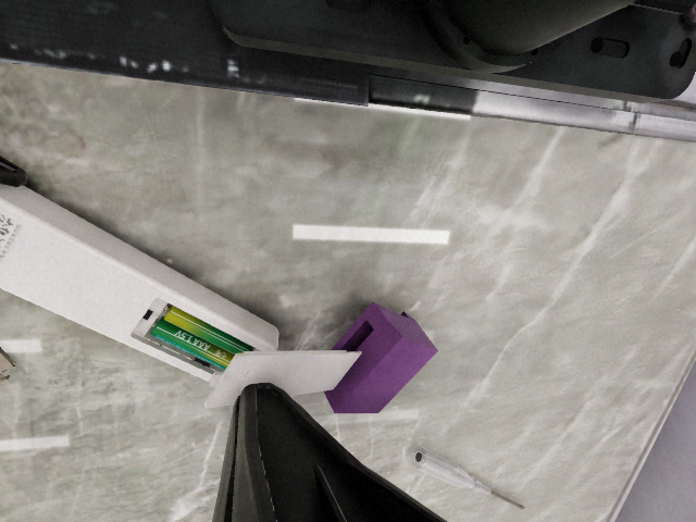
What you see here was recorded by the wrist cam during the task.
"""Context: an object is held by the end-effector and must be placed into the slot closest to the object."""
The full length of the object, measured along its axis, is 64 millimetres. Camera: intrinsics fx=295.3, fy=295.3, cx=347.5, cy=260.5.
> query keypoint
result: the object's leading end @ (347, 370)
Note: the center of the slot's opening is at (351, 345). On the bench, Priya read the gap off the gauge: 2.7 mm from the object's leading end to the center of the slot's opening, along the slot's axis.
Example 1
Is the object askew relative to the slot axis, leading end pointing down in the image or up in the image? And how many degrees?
9 degrees up
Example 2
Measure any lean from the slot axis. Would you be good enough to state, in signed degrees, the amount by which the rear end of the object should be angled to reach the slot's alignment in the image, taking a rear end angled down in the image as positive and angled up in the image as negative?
-9°
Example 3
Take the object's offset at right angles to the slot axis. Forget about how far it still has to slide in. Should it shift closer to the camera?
No
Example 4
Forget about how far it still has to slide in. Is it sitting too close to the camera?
Yes
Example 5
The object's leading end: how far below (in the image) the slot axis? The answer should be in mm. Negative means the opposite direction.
11.2
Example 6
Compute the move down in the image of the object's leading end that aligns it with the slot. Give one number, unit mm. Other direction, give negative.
-11.2
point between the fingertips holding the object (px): (285, 398)
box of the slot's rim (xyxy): [330, 319, 374, 371]
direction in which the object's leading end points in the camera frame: [0.65, 0.21, 0.73]
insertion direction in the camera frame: [0.62, 0.36, 0.70]
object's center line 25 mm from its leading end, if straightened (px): (309, 364)
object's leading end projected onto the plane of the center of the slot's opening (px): (351, 370)
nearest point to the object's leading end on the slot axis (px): (348, 344)
